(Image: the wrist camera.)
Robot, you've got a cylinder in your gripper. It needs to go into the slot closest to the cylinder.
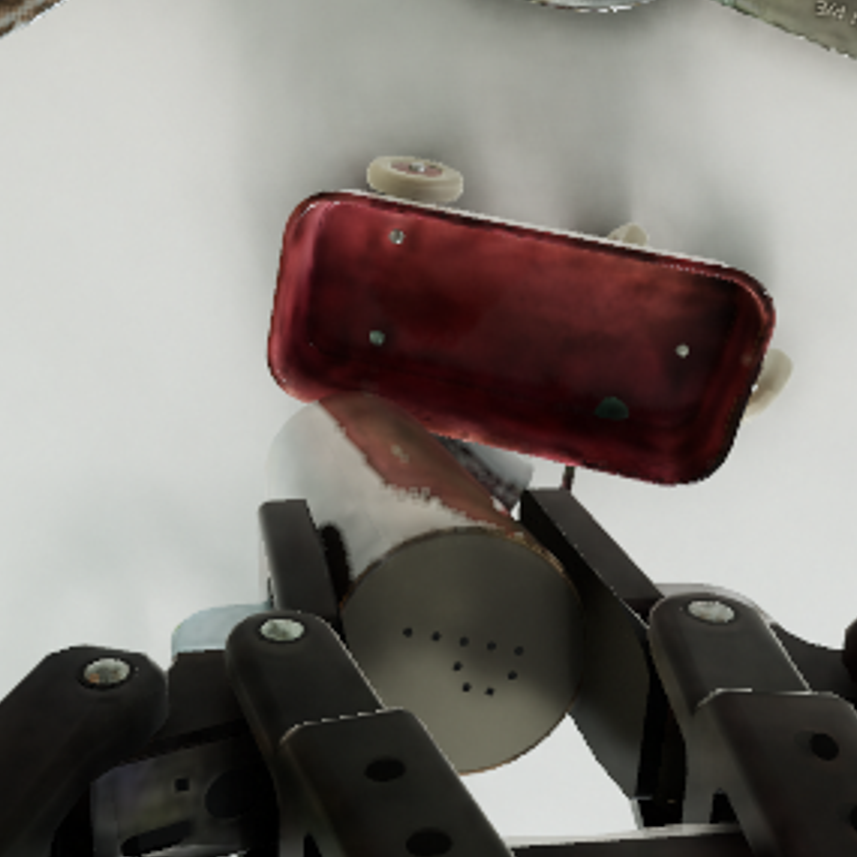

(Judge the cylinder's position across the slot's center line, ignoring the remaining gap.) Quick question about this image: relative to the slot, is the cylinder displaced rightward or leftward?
It's displaced leftward.
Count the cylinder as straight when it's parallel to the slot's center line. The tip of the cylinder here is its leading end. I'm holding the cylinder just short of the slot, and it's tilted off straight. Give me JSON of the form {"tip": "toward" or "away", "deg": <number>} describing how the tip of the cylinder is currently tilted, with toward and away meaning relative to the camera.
{"tip": "away", "deg": 16}
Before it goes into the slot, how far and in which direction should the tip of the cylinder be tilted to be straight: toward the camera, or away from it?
16° toward the camera
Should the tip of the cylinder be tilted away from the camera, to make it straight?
No
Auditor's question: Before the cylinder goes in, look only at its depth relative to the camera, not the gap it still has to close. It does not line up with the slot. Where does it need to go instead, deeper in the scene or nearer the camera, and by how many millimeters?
Nearer the camera, 20 mm
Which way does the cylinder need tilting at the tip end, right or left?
Right
